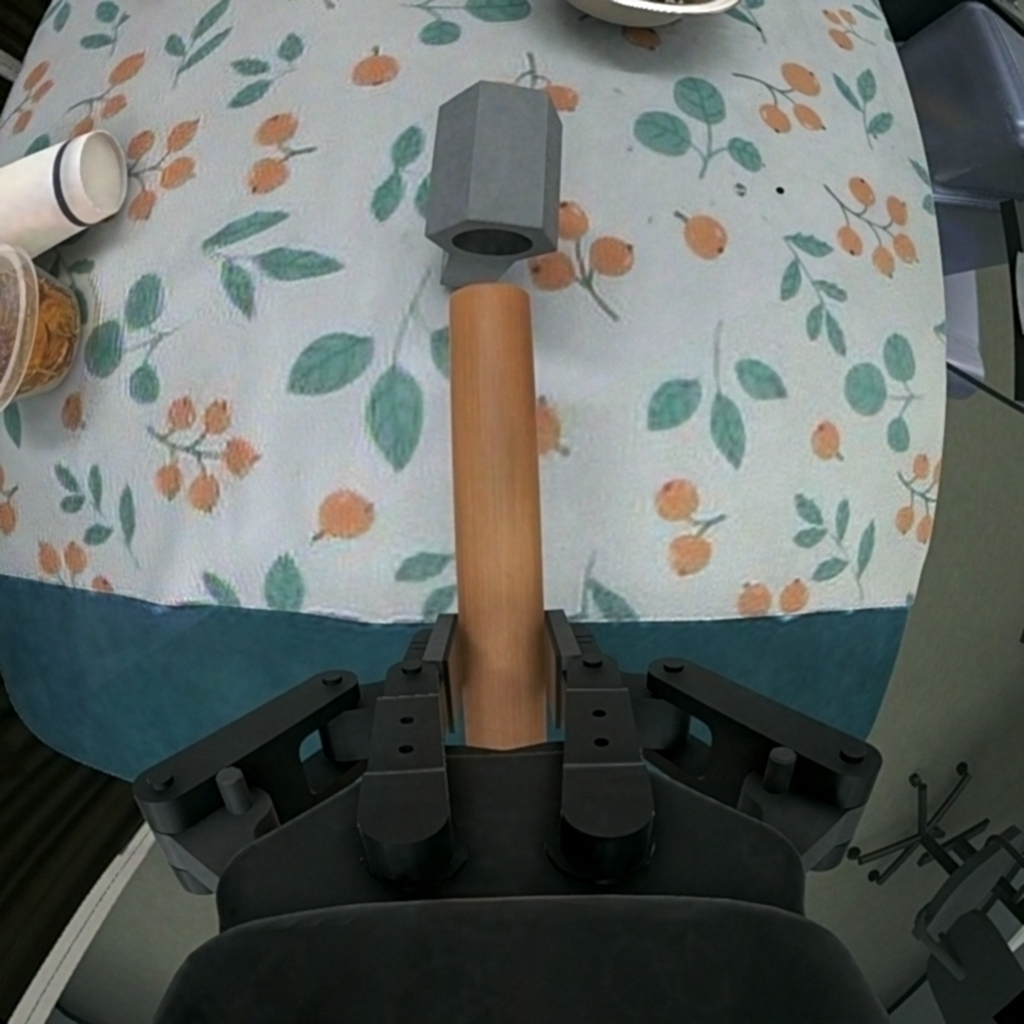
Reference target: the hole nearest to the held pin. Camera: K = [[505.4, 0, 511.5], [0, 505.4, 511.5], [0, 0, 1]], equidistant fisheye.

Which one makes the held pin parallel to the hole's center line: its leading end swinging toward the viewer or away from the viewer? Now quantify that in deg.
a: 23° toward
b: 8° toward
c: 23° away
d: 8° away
b
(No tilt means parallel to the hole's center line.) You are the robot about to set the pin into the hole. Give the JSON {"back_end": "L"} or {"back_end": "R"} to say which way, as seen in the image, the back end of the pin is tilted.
{"back_end": "R"}
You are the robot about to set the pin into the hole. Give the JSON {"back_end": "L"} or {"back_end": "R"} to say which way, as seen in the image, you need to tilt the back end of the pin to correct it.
{"back_end": "L"}
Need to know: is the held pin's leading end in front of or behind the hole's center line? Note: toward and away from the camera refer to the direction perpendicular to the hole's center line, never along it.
in front
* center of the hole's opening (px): (492, 243)
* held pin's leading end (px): (489, 297)
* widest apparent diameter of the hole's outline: 82 px
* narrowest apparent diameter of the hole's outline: 26 px
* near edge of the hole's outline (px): (493, 228)
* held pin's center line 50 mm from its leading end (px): (494, 456)
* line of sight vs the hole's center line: 71°
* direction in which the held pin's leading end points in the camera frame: [-0.04, -1.00, -0.05]
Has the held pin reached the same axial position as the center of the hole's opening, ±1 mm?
no
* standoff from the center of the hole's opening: 22 mm
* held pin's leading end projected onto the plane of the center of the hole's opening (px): (494, 231)
